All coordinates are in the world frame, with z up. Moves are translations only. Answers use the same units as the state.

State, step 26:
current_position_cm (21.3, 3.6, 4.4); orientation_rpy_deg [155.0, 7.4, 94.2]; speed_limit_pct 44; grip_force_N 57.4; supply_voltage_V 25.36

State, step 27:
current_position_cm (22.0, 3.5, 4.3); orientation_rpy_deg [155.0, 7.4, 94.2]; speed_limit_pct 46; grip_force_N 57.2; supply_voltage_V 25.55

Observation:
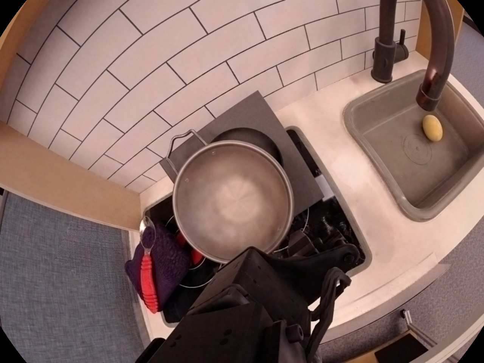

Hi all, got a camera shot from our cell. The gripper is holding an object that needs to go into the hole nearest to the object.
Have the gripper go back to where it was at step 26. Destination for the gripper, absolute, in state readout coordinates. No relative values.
(21.3, 3.6, 4.4)
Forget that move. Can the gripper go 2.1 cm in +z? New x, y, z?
(22.0, 3.5, 6.4)
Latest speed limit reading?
46%
